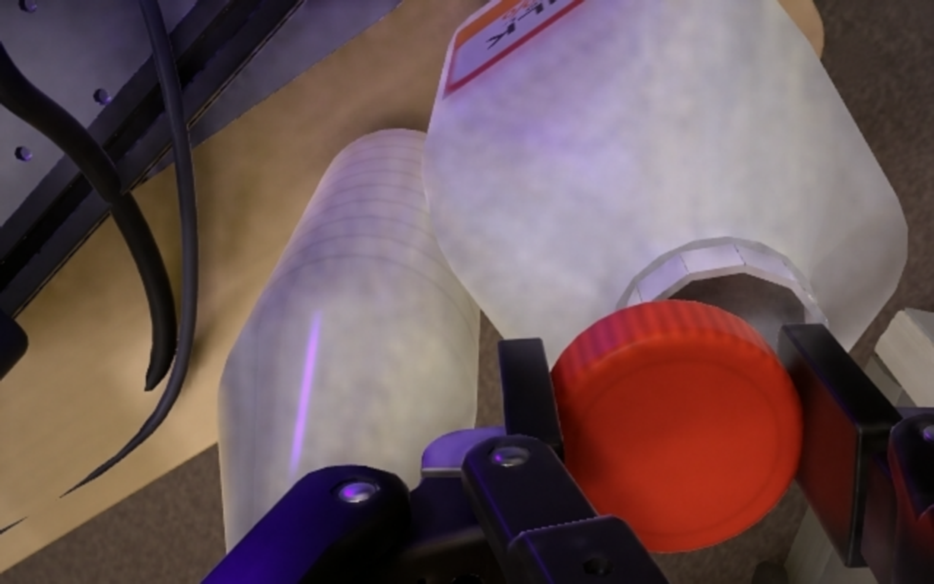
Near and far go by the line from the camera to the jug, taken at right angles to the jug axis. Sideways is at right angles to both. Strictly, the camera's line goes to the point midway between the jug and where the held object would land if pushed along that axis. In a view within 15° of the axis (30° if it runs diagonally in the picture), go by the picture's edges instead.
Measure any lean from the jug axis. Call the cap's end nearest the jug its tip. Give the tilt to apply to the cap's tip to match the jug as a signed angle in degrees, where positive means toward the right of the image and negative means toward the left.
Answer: +2°
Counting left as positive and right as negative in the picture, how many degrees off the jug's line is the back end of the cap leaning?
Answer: -2°
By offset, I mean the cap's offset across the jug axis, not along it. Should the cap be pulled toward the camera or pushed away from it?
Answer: pulled
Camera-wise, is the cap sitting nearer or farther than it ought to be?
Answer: farther
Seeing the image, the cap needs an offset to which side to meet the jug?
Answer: The right
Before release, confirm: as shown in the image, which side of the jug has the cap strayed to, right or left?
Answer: Left
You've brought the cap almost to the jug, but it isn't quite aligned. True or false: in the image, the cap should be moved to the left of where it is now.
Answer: False
